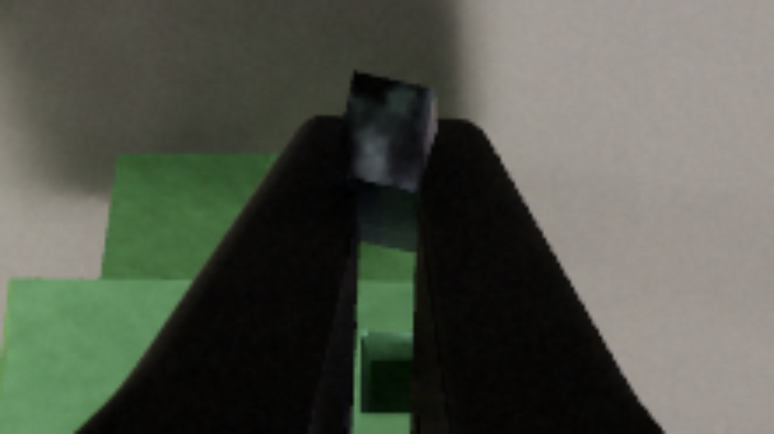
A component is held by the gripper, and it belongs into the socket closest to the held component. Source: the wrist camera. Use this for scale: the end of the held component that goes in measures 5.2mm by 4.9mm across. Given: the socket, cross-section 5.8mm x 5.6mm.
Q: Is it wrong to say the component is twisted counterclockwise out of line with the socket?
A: Yes
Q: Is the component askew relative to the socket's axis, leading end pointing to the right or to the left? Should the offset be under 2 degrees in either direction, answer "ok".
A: ok
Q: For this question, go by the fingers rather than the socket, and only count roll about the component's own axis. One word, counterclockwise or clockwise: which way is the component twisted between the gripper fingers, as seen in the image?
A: clockwise
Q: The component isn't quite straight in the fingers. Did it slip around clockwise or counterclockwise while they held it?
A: It slipped around clockwise, 10 degrees.
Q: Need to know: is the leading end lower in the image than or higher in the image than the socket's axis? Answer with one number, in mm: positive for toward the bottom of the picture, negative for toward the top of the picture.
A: -4.0
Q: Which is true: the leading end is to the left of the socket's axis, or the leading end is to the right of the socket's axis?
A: Right
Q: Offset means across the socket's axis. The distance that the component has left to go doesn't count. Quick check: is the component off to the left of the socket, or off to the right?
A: It's off to the right.
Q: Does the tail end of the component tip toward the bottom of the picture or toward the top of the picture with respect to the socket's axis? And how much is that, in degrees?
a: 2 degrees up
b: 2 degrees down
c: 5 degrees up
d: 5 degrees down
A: d
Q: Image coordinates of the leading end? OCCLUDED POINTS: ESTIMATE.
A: (390, 203)
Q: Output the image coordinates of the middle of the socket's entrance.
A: (401, 372)
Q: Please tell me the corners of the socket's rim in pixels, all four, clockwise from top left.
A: (361, 331), (442, 332), (441, 414), (359, 413)
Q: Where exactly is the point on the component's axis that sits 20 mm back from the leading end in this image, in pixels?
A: (362, 138)
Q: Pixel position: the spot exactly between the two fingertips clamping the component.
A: (388, 202)
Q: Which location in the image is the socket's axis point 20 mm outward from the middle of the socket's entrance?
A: (387, 318)
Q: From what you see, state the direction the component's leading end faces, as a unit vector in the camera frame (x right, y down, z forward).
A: [0.06, 0.39, 0.92]
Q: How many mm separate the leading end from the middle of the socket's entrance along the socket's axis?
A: Can't tell exactly when looking along the axis: probably 29 to 45 mm. A look from the side would settle it.
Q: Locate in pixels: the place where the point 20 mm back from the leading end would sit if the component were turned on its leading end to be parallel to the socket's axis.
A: (371, 104)
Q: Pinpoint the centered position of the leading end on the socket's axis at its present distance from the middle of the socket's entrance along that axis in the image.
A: (376, 273)
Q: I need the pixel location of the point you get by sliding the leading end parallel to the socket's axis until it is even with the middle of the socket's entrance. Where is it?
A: (412, 315)
